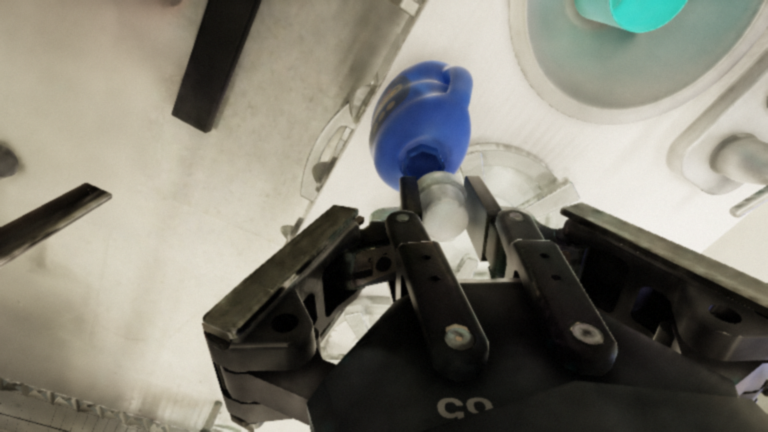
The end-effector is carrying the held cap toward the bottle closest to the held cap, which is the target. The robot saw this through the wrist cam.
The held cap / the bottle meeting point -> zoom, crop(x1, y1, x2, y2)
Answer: crop(380, 130, 500, 250)
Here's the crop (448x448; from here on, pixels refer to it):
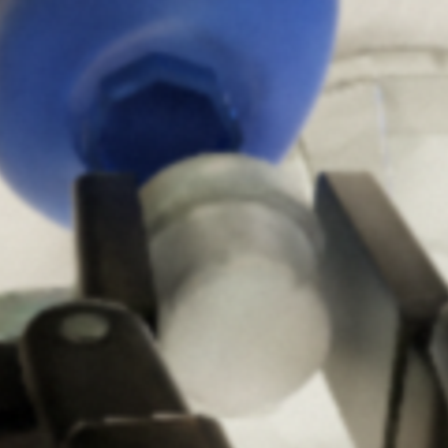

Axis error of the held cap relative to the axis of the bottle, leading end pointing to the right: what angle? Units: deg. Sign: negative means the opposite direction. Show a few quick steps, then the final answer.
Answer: Leading end at [215, 241]
20 mm back along its center line: [241, 326]
If it were straight, that would be at [232, 318]
The difference has a component of 7.3 px to the right
At about 9.09 px/mm, that's 7.3 / 9.09 = 0.8 mm
Its back end leans asin(0.8 / 20) = 2° that way, so its leading end points to the left
Answer: -2

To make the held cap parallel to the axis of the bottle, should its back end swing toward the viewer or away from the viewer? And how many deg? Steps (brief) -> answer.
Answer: Leading end at [215, 241]
20 mm back along its center line: [241, 326]
If it were straight, that would be at [232, 318]
The difference has a component of 9.2 px away from the viewer
At about 7.83 px/mm, that's 9.2 / 7.83 = 1.2 mm
Its back end leans asin(1.2 / 20) = 3° that way, so its leading end points toward the viewer
Answer: 3° toward

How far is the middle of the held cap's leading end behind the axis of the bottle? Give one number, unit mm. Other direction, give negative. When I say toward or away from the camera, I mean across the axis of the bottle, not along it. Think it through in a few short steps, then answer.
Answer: Leading end at [215, 241], bottle at [162, 145]
Gap along the axis ≈ 4.6 mm
Pushed straight on, it lands at [212, 225]
Its miss has a component of 88.1 px away from the viewer
Scale that way ≈ 7.37 px/mm
Offset = 88.1 / 7.37 = 12.0 mm
Answer: 12.0
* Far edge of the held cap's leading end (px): [231, 324]
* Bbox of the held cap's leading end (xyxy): [115, 150, 315, 325]
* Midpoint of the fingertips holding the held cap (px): [219, 246]
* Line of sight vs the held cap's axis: 30°
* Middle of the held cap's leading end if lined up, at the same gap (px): [165, 160]
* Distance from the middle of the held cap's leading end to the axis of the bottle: 12.6 mm
